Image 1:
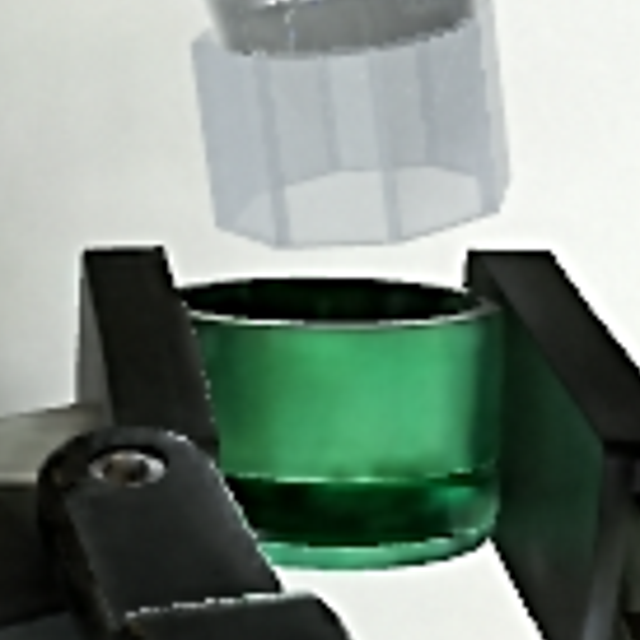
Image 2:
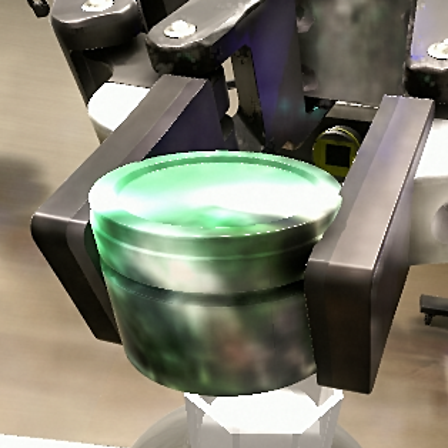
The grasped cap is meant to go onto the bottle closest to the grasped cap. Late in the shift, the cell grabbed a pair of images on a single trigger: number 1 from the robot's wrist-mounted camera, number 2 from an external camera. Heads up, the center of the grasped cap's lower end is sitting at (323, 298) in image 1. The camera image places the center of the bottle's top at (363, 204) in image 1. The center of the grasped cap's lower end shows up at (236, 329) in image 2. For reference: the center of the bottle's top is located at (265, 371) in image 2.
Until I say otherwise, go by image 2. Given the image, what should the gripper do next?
Tilt the grasped cap's back end 5 degrees right and 12 degrees towards the camera, pivoting on its leading end. Move the grasped cap 4.3 mm right. Then guide it straight on.
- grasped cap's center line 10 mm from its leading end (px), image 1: (323, 412)
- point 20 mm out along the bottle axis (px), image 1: (390, 423)
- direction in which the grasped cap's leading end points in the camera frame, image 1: [-0.01, -1.00, -0.05]
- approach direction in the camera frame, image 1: [-0.15, -0.96, -0.22]
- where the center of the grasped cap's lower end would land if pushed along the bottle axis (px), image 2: (236, 368)
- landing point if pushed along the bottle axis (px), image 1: (312, 209)
